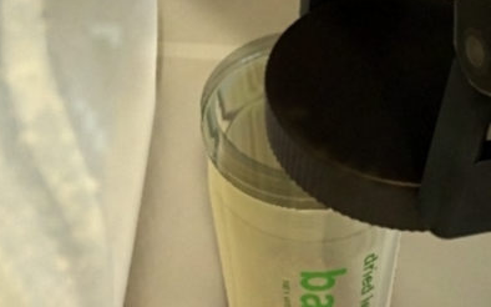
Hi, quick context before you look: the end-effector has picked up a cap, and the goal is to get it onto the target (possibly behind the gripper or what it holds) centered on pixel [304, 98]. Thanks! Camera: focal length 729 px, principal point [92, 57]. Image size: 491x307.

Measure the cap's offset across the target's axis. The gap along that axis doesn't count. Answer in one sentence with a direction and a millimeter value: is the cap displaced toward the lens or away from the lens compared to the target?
It is displaced 8.1 mm toward the lens.
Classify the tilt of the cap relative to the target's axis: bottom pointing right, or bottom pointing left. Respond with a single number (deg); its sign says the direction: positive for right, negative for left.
-1
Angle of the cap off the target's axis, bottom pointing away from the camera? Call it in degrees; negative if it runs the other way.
-1
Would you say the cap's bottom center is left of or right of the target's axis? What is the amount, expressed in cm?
right, 1.85 cm
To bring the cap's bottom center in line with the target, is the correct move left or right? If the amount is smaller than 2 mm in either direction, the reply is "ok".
left
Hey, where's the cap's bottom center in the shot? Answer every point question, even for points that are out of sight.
[397, 120]
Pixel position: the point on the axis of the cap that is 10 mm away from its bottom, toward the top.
[402, 85]
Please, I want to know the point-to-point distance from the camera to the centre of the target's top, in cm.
16.6 cm
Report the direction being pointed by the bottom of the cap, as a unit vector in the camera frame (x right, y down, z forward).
[0.19, 0.71, 0.68]
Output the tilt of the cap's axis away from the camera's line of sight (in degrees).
41°
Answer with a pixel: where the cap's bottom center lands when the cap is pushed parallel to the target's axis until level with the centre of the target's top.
[395, 135]
